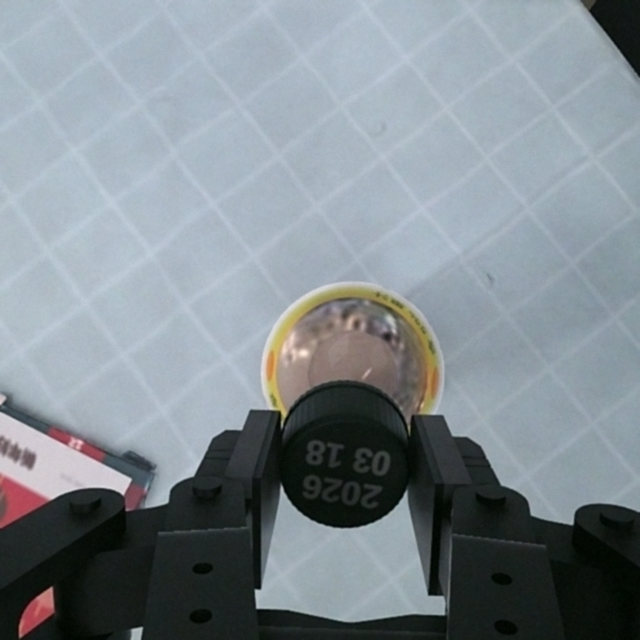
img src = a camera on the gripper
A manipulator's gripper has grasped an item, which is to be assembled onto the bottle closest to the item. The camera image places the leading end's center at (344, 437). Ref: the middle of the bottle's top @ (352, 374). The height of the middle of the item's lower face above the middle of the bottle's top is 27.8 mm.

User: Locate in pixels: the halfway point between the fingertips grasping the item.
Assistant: (344, 463)
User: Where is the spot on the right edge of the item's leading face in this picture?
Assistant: (409, 438)
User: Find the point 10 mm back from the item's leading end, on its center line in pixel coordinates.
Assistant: (344, 459)
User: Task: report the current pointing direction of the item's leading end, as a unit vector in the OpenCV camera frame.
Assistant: [0.04, -0.32, 0.95]
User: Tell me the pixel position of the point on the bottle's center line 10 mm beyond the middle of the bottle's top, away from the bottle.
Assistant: (352, 375)
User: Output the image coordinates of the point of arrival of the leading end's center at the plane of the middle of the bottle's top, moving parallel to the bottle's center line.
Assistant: (345, 428)
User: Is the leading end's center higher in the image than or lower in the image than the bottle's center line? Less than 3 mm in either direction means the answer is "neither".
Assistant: lower
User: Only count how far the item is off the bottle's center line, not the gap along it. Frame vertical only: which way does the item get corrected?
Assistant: Toward the top
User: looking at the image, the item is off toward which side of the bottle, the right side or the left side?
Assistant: the left side
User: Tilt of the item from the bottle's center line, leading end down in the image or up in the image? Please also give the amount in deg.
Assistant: 23 deg up
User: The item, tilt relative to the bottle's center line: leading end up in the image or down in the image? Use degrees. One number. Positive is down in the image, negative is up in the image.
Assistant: -23
